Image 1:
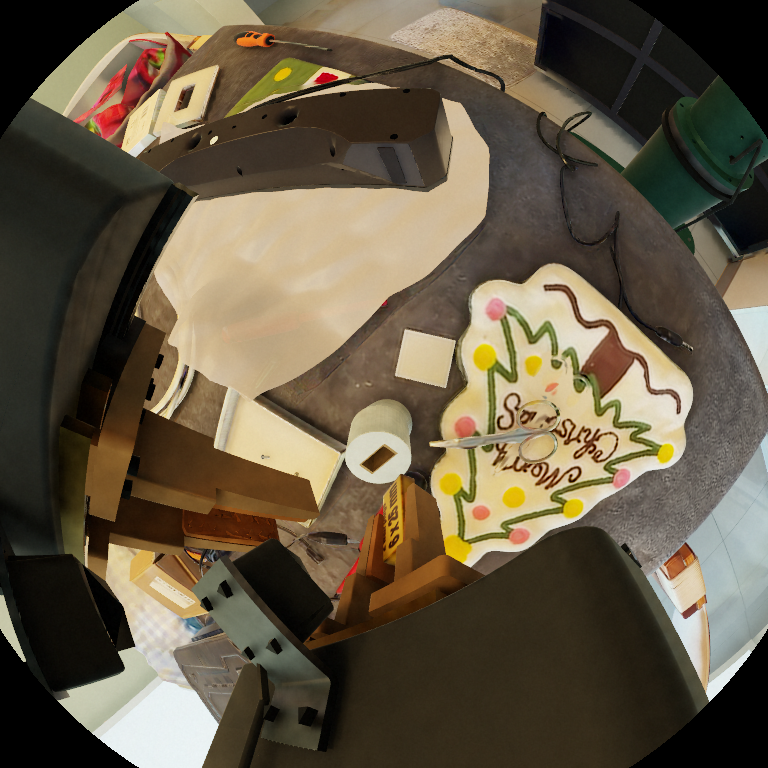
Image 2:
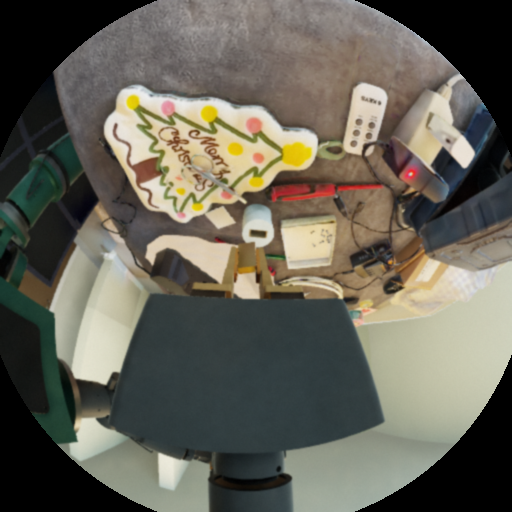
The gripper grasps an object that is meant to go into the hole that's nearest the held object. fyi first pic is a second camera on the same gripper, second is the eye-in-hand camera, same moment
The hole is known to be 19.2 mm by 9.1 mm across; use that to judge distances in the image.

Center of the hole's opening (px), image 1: (378, 459)
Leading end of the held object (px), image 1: (398, 486)
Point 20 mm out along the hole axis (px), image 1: (376, 481)
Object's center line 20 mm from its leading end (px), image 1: (398, 516)
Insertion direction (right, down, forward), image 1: [0.02, -0.40, 0.92]
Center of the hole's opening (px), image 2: (258, 233)
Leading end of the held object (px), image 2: (247, 245)
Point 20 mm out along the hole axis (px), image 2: (259, 242)
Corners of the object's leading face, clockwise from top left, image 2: (238, 243), (255, 241), (255, 247), (239, 249)
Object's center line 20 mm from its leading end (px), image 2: (247, 256)
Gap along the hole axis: 32.7 mm
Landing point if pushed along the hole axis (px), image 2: (247, 231)
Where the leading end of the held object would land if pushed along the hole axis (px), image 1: (396, 447)
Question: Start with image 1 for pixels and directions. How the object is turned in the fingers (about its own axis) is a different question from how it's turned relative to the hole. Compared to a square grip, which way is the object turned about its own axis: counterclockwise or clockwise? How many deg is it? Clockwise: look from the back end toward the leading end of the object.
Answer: 11.2° counterclockwise
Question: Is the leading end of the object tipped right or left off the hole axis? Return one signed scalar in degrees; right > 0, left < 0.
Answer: 0.3
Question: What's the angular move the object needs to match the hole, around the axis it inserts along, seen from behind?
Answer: 14.3 degrees clockwise
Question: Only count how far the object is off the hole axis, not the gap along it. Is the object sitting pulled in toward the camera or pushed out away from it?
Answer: Pulled in toward the camera, 8.4 mm.
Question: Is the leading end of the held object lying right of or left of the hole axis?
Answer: Right
